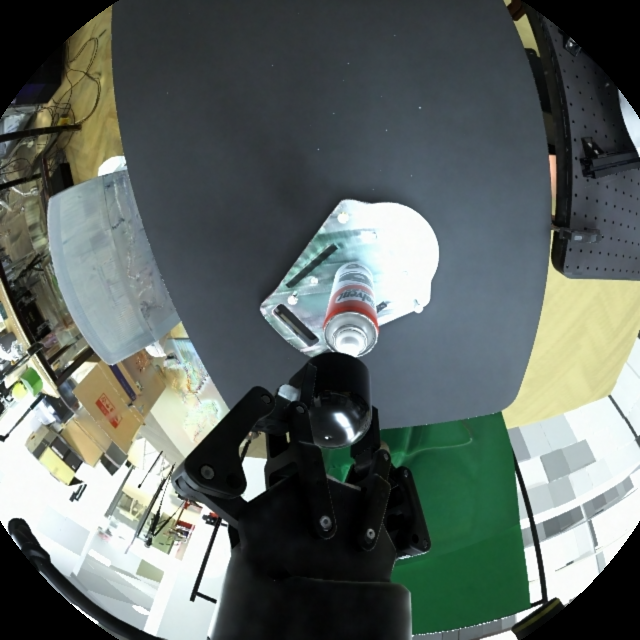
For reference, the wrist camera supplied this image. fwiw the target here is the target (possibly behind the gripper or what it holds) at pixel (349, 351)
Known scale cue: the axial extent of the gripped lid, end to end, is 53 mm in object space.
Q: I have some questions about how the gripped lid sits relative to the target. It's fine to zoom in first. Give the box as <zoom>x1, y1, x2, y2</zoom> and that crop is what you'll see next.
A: <zoom>270, 320, 410, 460</zoom>
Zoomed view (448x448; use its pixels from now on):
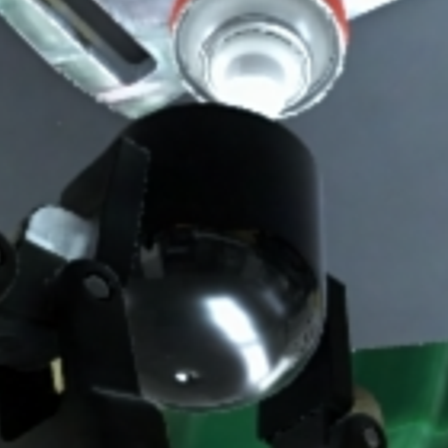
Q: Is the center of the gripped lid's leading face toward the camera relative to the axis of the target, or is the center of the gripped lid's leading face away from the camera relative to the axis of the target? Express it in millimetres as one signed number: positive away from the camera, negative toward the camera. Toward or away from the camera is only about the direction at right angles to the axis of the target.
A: 2.2
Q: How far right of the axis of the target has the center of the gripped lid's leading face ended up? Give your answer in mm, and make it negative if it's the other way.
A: -8.3
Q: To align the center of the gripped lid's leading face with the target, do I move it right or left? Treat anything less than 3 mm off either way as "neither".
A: Right
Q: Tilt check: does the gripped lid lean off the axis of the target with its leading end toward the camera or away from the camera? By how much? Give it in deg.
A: 2 deg away
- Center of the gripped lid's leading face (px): (209, 193)
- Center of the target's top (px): (253, 100)
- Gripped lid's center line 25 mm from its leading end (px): (200, 271)
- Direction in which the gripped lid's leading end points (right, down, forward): [0.12, -0.48, 0.87]
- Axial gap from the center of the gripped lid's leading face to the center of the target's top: 34.4 mm
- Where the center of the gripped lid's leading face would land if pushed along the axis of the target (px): (221, 104)
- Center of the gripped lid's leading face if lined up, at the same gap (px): (245, 190)
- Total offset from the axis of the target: 8.6 mm
